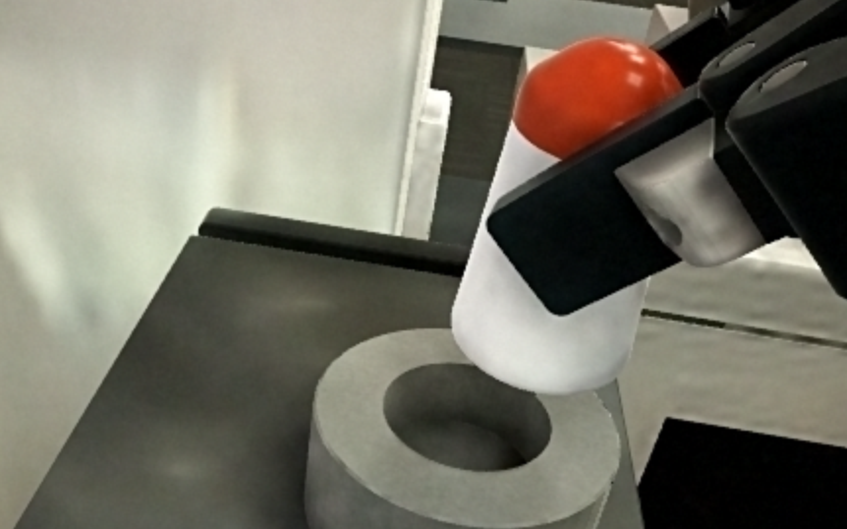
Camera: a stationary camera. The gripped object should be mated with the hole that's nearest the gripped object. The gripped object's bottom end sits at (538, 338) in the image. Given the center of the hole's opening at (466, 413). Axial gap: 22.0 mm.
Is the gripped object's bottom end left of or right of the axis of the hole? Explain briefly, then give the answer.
Lower end at (538, 338), hole at (466, 413)
Gap along the axis ≈ 22.0 mm
Pushed straight in, it lands at (515, 422)
Its miss has a component of 49.6 px right
Scale that way ≈ 4.72 px/mm
Offset = 49.6 / 4.72 = 10.5 mm
Answer: Right

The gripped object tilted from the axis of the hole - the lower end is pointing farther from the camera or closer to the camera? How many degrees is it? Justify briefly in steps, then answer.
If it were straight, the gripped object would be seen about 58° from end-on
It's seen about 53° from end-on
Its top leans 58 - 53 = 5° closer to the camera, so its lower end points farther from the camera
Answer: Farther, 5 degrees

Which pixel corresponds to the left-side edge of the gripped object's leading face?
(451, 316)

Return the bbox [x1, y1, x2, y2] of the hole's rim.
[382, 363, 551, 471]

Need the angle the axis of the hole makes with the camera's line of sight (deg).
52 degrees

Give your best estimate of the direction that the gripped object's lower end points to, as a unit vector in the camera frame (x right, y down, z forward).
[-0.09, 0.76, 0.65]

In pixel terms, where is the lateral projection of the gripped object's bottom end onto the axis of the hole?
(485, 328)
